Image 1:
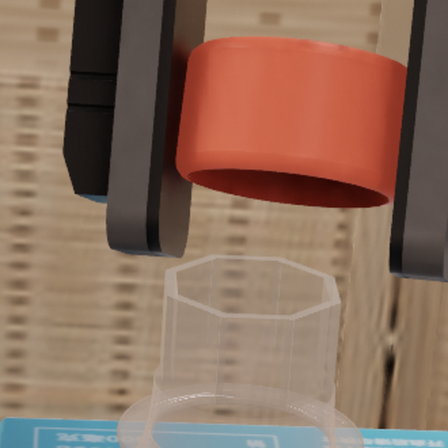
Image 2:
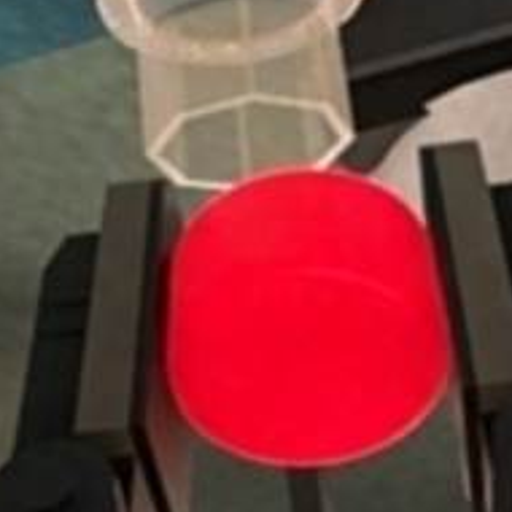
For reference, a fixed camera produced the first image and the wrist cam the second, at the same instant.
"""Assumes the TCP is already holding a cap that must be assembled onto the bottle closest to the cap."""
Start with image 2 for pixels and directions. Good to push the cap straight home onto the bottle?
No. Tilt the cap's rear end 2.6° right and 27.1° to the far side, pivoting on its leading end. Shift the cap 4.2 mm left and 2.6 mm to the near side. Then slide it straight on.
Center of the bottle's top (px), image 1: [252, 285]
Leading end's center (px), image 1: [288, 189]
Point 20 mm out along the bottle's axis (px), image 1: [263, 139]
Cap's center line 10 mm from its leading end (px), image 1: [297, 112]
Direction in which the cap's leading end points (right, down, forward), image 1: [-0.13, 0.98, -0.13]
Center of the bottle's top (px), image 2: [251, 145]
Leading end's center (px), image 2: [303, 267]
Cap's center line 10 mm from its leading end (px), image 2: [308, 328]
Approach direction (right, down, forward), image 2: [-0.14, -0.86, 0.49]
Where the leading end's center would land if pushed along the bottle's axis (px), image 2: [288, 151]
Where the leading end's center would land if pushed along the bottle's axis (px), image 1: [279, 297]
